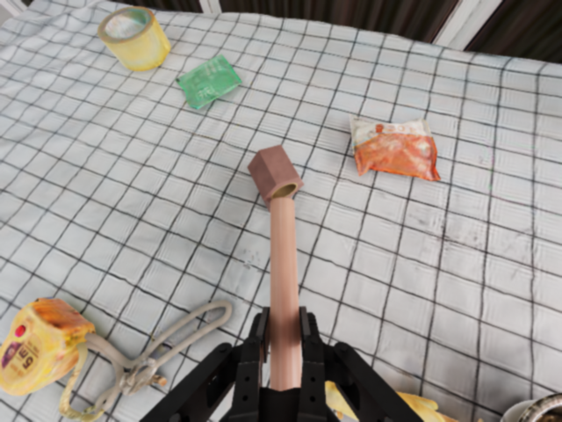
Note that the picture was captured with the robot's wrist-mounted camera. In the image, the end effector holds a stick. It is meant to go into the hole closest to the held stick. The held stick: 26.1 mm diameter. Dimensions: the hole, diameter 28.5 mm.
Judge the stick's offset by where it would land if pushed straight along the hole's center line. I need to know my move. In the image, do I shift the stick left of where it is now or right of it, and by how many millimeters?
Right of it, 7 mm

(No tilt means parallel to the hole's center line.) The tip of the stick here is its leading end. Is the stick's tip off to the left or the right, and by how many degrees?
The right, 24°

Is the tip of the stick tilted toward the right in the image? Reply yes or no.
yes
